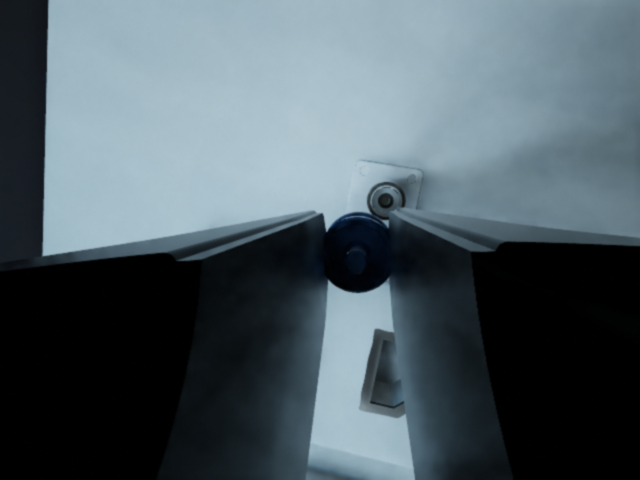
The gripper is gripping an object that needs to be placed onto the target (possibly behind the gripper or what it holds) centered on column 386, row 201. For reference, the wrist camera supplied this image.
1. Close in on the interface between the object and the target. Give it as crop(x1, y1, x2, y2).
crop(280, 120, 480, 320)
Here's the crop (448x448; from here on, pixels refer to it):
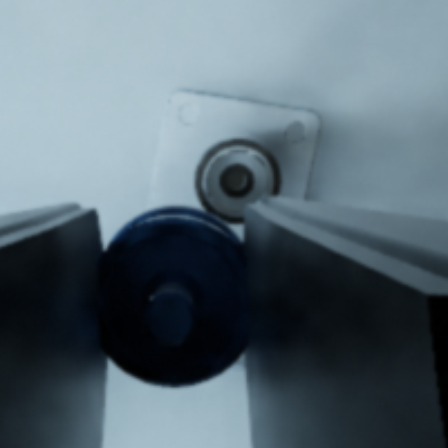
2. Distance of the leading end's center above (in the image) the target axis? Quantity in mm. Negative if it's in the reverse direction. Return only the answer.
-9
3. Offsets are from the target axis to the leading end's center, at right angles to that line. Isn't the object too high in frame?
No
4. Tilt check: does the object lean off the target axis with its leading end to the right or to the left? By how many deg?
Left, 1°
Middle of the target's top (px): (237, 182)
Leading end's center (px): (175, 280)
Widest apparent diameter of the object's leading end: 151 px
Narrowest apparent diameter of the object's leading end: 148 px
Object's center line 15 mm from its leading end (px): (171, 304)
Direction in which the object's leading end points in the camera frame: [0.13, -0.10, 0.99]
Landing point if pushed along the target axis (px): (177, 267)
